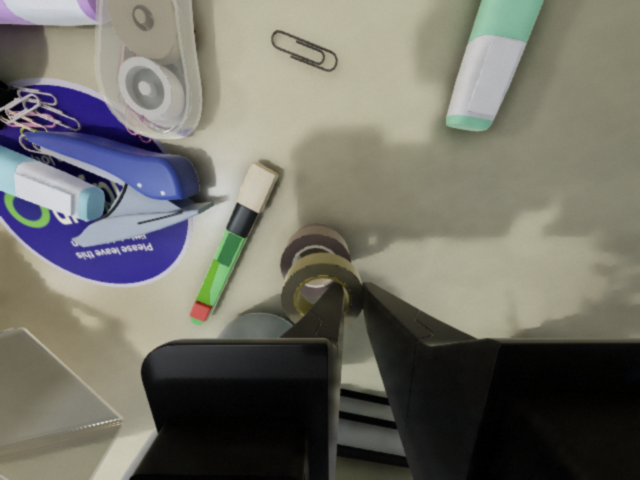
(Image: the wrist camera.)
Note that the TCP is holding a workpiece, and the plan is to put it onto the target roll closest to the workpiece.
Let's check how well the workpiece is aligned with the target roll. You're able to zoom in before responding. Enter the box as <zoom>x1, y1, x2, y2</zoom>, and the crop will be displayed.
<zoom>250, 200, 390, 340</zoom>
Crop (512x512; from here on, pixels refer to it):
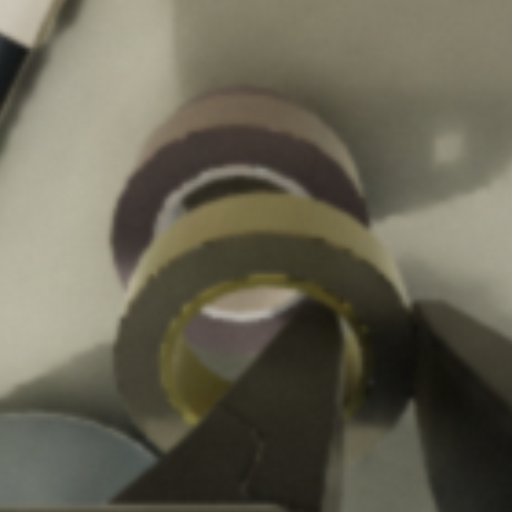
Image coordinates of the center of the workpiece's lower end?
(265, 317)
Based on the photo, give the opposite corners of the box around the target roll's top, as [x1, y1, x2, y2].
[109, 125, 370, 355]
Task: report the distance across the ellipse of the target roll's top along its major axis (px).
261 px
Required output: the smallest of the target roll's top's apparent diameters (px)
228 px
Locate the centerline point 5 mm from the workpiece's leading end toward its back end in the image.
(266, 339)
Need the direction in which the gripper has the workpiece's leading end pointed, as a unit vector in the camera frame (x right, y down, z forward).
[0.00, -0.37, 0.93]
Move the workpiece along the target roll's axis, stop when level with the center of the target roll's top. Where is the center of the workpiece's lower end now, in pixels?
(264, 247)
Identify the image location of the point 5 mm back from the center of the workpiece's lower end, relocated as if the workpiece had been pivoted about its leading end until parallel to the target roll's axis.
(266, 339)
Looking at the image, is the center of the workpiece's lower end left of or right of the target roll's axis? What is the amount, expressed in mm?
Right, 3.8 mm
